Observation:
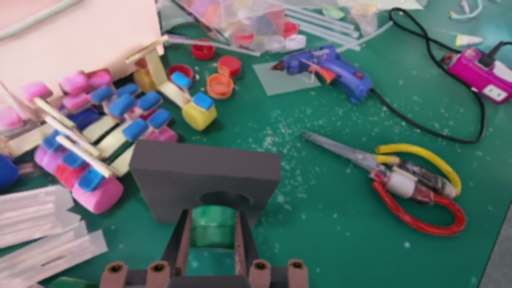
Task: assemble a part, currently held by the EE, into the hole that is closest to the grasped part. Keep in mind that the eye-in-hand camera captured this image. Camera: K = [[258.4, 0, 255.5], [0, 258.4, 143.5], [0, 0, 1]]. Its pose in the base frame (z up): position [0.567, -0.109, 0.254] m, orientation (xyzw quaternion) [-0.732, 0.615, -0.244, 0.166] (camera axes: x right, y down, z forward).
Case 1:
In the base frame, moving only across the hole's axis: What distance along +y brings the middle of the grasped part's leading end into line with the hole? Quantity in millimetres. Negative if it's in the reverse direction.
-6
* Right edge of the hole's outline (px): (250, 202)
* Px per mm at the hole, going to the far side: 0.5
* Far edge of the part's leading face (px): (214, 215)

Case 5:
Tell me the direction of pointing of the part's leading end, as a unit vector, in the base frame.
[0.99, 0.11, 0.08]

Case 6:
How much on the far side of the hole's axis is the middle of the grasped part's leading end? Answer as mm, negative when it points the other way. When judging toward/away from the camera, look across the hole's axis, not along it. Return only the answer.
-1
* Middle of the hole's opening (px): (224, 201)
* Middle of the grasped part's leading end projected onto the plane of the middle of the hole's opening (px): (216, 200)

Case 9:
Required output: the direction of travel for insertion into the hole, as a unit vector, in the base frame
[0.99, 0.11, 0.00]
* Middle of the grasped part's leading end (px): (215, 210)

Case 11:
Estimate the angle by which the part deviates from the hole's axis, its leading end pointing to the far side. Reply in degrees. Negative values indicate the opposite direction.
-4
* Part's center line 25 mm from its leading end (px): (211, 247)

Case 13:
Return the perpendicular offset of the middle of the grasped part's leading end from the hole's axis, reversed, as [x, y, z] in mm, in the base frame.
[0.7, -6.5, -0.5]
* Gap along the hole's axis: 8 mm
